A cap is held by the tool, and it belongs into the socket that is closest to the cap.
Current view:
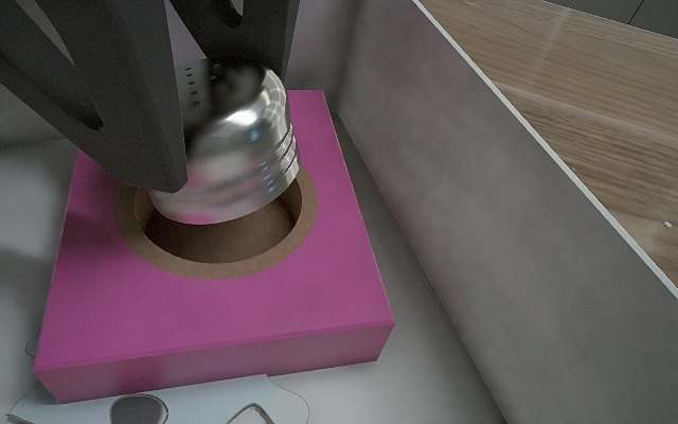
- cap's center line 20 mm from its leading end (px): (194, 89)
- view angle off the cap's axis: 56 degrees
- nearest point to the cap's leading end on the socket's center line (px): (219, 175)
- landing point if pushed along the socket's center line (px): (227, 192)

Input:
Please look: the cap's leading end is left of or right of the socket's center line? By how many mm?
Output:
right, 2 mm

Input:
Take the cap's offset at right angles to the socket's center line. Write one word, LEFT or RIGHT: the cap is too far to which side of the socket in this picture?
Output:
RIGHT
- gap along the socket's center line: 7 mm
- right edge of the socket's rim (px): (301, 192)
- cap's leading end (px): (226, 171)
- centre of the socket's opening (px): (221, 196)

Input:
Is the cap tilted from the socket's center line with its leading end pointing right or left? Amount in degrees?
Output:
right, 15 degrees

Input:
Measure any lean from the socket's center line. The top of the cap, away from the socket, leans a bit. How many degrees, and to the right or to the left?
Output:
15° to the left

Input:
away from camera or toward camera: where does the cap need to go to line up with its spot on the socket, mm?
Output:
toward camera, 1 mm

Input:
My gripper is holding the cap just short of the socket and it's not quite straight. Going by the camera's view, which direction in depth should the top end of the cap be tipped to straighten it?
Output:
Toward the camera

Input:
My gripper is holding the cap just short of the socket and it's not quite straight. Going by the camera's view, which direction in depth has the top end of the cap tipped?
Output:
Away from the camera
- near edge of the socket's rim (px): (224, 263)
